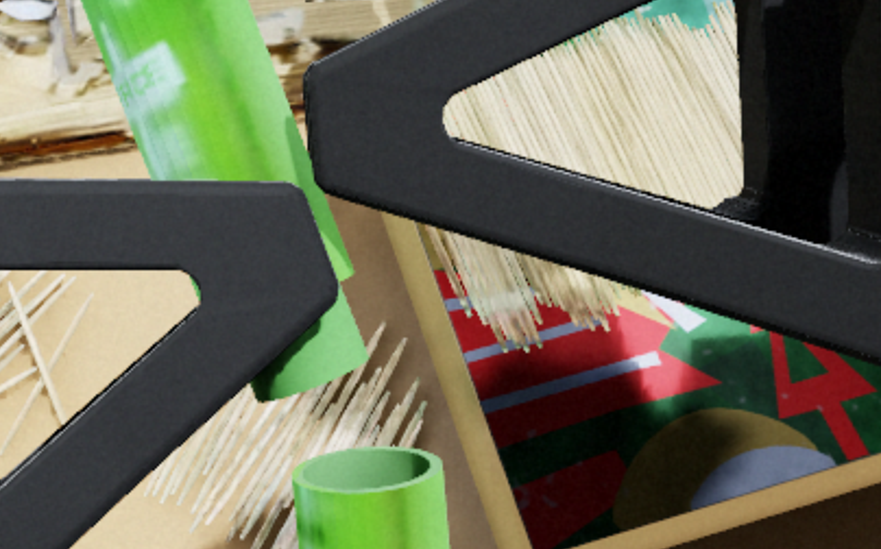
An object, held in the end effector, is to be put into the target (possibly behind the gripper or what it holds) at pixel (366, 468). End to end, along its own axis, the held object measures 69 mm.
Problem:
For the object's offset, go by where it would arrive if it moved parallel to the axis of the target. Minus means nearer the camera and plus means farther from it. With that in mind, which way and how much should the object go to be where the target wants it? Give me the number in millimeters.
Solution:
+3.8 mm
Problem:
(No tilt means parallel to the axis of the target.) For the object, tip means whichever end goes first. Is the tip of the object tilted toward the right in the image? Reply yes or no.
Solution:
yes
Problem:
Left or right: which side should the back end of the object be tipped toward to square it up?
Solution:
Right
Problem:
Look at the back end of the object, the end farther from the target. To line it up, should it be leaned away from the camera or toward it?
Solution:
Toward it
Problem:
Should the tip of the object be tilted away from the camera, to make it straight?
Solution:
Yes
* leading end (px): [313, 379]
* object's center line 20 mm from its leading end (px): [252, 226]
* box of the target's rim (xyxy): [303, 449, 429, 489]
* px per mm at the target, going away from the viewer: 2.4
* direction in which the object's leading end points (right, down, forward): [0.37, 0.93, 0.01]
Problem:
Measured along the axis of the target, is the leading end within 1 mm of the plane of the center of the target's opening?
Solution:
no
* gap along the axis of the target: 13.0 mm
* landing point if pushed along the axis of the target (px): [323, 481]
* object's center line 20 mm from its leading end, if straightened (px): [296, 216]
